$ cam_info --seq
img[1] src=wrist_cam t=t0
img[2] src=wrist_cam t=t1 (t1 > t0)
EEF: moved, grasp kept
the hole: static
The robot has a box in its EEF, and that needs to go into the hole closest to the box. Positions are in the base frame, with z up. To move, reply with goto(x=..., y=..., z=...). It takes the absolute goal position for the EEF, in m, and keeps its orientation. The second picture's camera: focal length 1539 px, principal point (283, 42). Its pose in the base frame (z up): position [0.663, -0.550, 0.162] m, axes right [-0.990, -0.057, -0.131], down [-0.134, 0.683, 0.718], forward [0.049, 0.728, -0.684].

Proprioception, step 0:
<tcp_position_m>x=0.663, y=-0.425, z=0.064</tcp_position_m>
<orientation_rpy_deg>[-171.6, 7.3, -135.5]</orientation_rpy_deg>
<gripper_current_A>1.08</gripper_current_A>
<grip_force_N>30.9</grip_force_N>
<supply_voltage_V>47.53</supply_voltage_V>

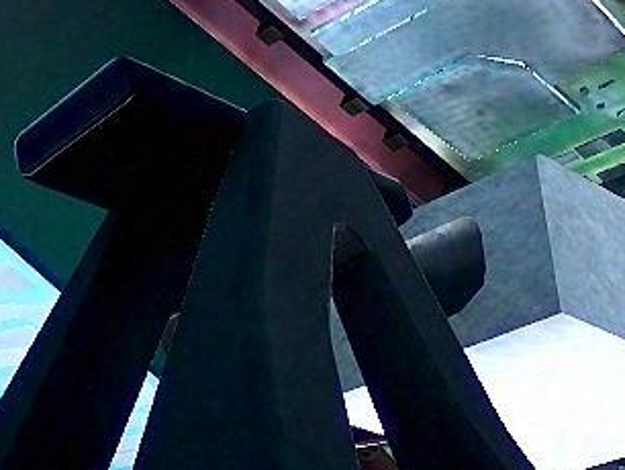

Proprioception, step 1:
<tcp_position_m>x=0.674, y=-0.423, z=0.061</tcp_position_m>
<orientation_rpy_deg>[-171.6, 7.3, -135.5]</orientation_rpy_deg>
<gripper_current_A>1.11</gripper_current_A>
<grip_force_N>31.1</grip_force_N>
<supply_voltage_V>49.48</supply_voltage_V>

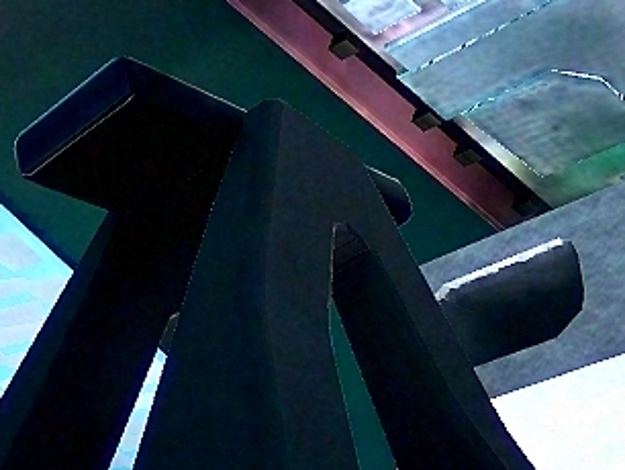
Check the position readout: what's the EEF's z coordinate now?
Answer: 0.061 m
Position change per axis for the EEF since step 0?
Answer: x=0.011, y=0.002, z=-0.003
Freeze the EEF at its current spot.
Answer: goto(x=0.674, y=-0.423, z=0.061)
